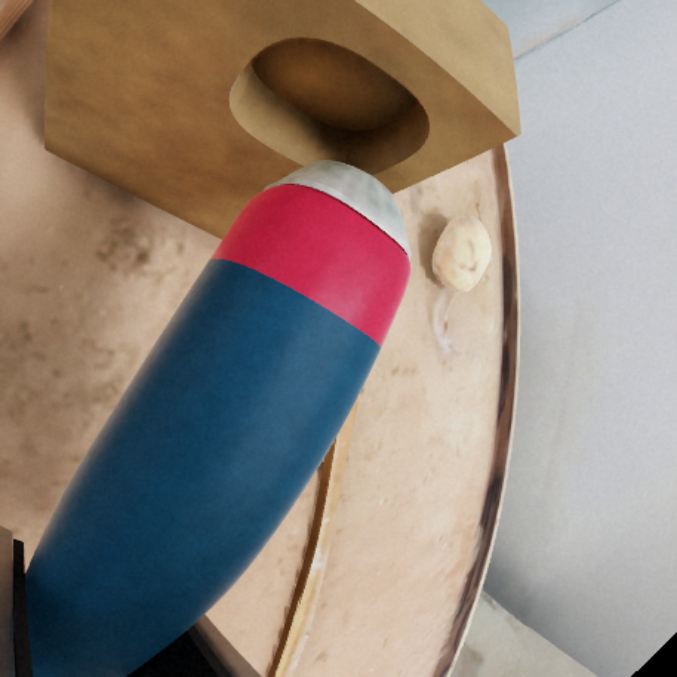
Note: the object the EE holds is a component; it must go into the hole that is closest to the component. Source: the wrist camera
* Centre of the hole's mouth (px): [325, 119]
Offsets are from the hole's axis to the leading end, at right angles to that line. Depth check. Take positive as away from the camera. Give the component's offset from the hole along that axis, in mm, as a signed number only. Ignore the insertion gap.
+8.3
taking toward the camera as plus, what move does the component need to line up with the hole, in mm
+8.3 mm
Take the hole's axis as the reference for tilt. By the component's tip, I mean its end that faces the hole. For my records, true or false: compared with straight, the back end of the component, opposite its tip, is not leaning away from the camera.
False
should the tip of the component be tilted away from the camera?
yes
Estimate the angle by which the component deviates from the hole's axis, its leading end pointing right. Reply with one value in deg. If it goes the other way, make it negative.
11
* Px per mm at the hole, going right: 5.6
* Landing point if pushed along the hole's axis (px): [360, 155]
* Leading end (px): [353, 185]
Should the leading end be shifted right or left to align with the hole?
Left
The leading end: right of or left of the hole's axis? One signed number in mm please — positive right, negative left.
7.9
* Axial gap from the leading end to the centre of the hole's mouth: 7.0 mm
